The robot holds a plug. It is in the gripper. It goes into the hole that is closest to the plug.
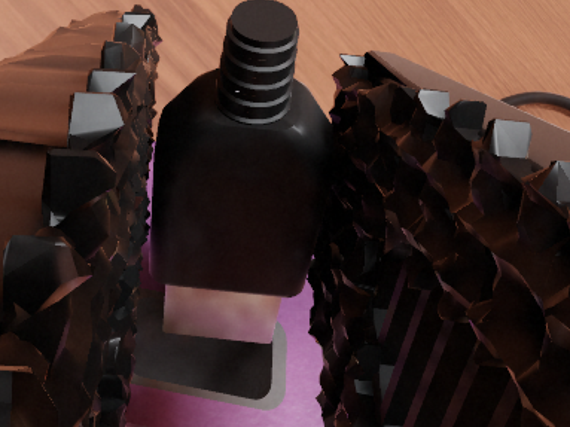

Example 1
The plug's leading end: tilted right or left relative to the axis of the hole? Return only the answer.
right

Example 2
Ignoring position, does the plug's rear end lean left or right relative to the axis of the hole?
left

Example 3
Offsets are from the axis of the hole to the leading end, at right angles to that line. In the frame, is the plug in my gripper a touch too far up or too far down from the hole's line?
up

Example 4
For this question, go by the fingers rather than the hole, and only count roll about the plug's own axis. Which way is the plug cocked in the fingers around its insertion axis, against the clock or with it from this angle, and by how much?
With the clock, 2°

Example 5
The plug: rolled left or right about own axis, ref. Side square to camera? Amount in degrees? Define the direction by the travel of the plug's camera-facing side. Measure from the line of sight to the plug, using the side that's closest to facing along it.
right, 4°

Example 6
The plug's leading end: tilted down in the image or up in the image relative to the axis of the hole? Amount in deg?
down, 8°

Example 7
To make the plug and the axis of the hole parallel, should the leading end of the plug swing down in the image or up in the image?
up
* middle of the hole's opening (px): (201,347)
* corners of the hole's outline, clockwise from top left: (133,293), (273,324), (271,403), (123,373)
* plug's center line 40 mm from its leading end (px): (259,52)
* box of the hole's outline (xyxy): [123, 293, 273, 403]
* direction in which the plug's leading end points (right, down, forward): [-0.03, 0.67, 0.75]
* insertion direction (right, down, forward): [-0.27, 0.53, 0.80]
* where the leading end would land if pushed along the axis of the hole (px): (205,336)
